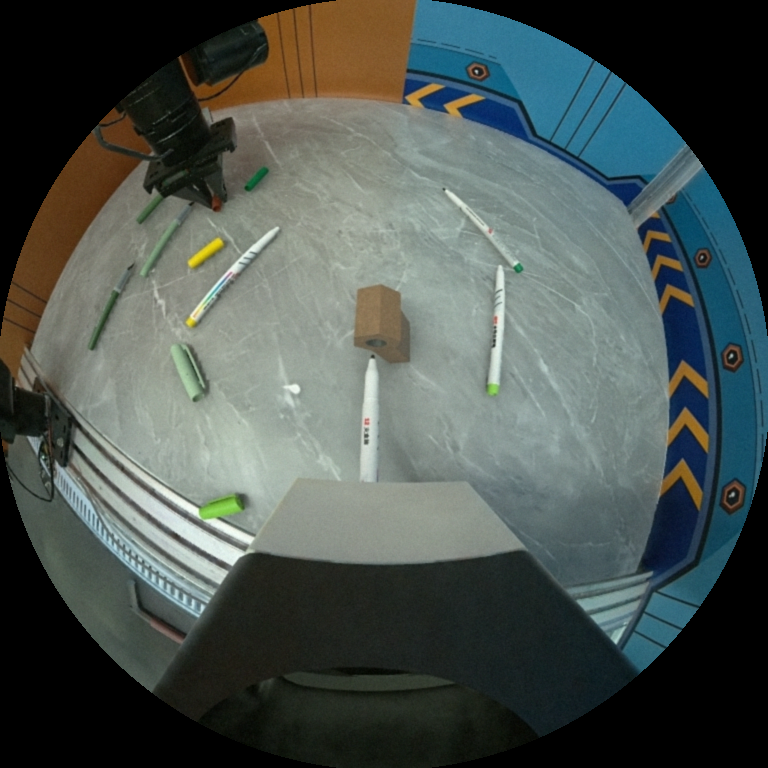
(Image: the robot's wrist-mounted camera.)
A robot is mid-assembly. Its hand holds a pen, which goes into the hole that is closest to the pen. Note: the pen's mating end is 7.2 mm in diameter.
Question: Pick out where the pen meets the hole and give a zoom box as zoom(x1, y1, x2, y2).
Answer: zoom(320, 320, 420, 420)
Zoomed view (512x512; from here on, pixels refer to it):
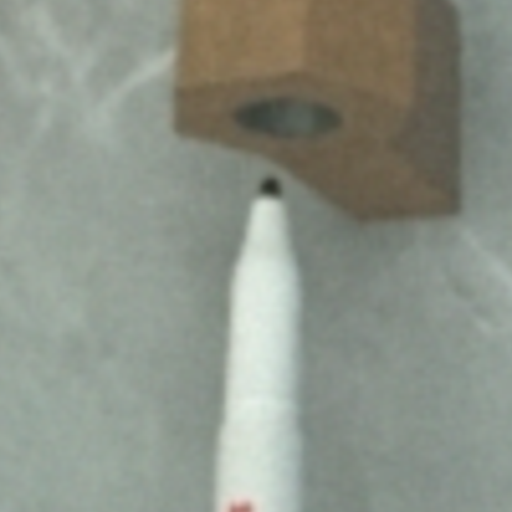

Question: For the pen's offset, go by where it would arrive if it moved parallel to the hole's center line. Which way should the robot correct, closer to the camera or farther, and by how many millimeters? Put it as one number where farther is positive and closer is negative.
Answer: -8.3 mm

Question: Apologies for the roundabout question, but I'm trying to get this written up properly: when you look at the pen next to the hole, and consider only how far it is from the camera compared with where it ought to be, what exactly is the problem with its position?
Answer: It's too far from the camera

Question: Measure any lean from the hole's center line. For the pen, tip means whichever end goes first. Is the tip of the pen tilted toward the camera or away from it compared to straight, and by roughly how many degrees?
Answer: Away from the camera, 11°

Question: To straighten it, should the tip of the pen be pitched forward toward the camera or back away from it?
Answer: The tip should be pitched forward toward the camera.

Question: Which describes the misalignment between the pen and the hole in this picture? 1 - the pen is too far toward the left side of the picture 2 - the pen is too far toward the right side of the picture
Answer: 1

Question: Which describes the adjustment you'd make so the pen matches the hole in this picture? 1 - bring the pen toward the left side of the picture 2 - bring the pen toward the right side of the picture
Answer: 2
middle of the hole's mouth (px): (287,118)
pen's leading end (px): (270,177)
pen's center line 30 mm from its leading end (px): (262,406)
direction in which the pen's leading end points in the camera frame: [0.02, -0.92, 0.38]
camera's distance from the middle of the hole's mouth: 16.4 cm
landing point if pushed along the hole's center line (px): (272,141)
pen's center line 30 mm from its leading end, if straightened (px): (262,417)
